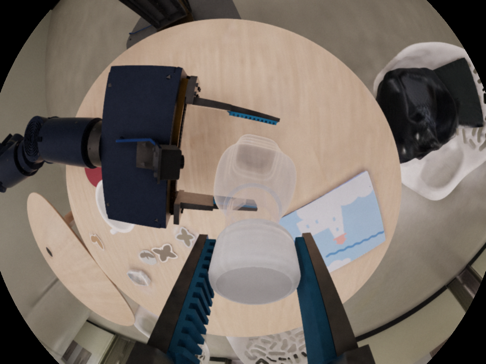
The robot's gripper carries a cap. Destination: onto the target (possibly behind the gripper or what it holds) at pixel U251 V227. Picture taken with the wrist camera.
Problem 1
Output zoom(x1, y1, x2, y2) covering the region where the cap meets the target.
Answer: zoom(190, 180, 320, 310)
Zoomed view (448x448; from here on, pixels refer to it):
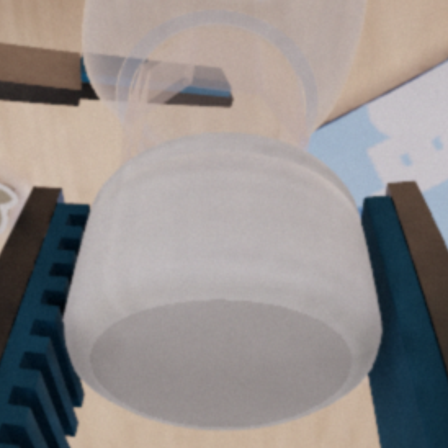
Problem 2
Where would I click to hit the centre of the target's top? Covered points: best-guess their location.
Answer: x=212, y=163
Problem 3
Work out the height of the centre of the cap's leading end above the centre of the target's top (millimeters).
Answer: 12 mm
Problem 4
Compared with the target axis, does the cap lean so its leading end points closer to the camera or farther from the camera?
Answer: closer
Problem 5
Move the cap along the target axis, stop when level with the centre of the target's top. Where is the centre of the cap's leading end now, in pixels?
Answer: x=226, y=173
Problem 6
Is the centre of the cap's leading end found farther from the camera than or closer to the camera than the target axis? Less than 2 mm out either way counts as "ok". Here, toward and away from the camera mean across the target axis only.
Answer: ok
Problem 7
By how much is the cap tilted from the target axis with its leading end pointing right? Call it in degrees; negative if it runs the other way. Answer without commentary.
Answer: -1
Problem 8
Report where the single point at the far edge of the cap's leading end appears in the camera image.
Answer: x=218, y=300
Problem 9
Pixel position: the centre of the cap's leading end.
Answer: x=224, y=224
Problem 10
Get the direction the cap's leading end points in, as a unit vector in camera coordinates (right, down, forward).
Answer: [0.06, -0.43, 0.90]
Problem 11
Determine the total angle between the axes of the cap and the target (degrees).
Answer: 7°
